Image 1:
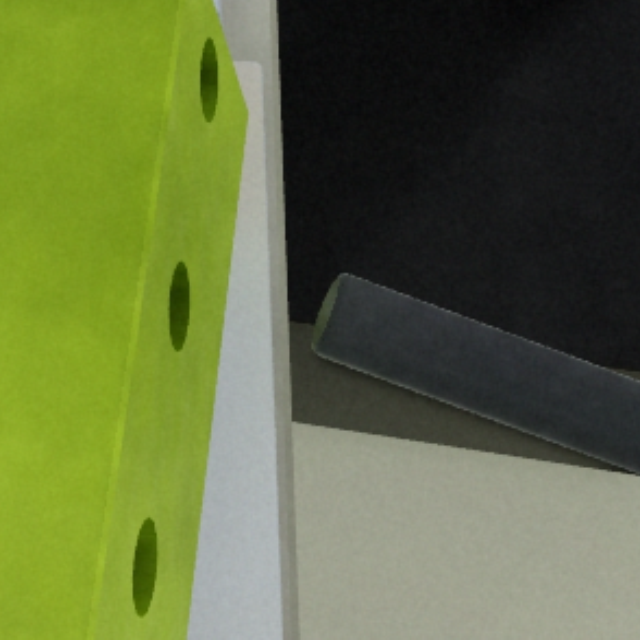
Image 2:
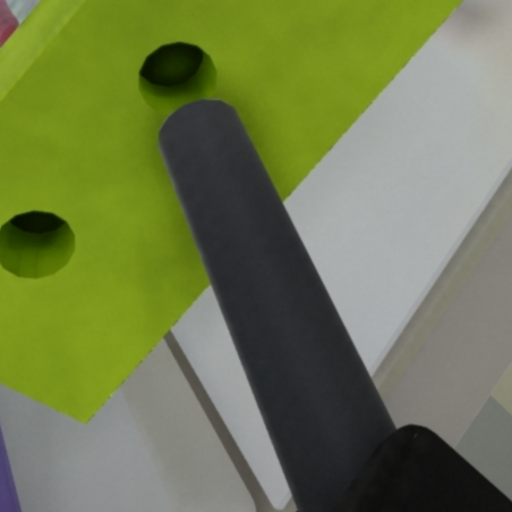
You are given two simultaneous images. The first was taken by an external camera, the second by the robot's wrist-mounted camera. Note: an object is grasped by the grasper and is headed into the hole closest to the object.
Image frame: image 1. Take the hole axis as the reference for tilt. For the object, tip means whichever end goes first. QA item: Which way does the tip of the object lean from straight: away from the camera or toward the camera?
The tip leans 17.6° toward the camera.
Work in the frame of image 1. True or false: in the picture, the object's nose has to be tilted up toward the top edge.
False
